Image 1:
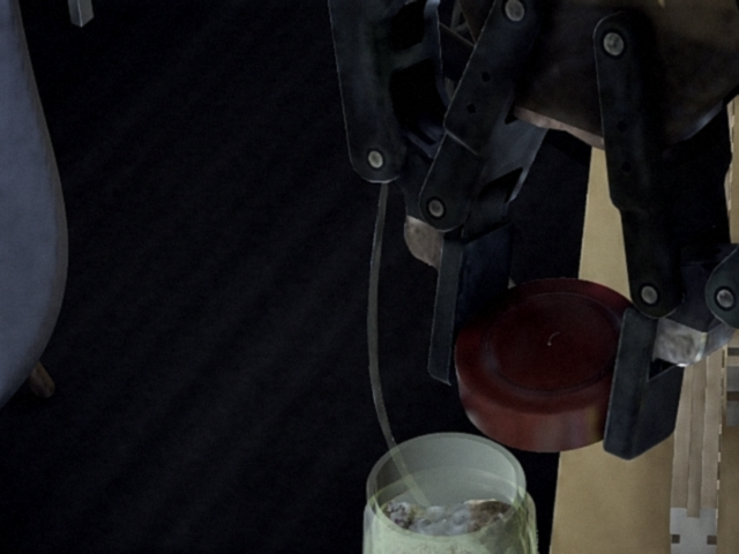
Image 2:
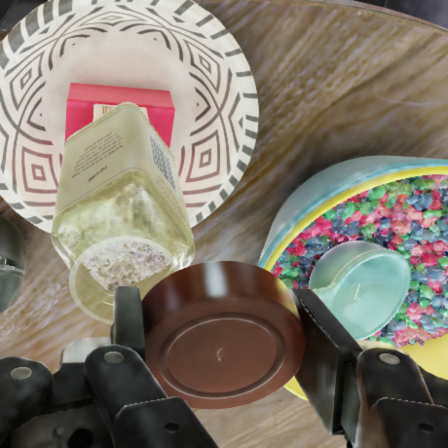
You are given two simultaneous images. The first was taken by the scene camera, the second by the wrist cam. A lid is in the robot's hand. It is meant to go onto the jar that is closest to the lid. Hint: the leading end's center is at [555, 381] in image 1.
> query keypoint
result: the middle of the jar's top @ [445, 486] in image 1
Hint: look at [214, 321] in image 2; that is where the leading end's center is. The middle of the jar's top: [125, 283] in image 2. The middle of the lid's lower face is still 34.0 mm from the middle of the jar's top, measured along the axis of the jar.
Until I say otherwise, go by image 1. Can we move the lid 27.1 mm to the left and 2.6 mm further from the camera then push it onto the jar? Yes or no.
No. Swing the lid's tail end 3.2 deg to the right and 4.2 deg further from the camera, pivoting on its leading end. Then make that move, and slide it straight on.
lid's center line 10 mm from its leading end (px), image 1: [552, 351]
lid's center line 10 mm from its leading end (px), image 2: [220, 350]
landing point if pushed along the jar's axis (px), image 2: [197, 249]
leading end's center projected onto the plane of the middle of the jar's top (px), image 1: [559, 488]
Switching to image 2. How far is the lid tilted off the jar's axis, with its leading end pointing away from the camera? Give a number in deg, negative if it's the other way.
-5.2
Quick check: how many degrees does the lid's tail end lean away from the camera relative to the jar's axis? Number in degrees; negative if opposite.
5.2
